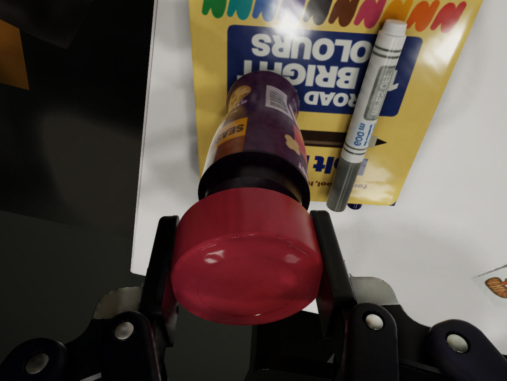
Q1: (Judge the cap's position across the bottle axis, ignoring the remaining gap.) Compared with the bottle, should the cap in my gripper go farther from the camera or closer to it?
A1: It should go farther from the camera.
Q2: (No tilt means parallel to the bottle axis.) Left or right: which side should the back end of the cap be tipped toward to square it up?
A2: Left
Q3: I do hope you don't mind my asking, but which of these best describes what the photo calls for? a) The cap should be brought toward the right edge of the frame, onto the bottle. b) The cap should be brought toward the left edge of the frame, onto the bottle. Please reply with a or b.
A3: a
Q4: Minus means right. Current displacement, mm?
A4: 1.4 mm
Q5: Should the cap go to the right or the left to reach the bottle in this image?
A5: The right
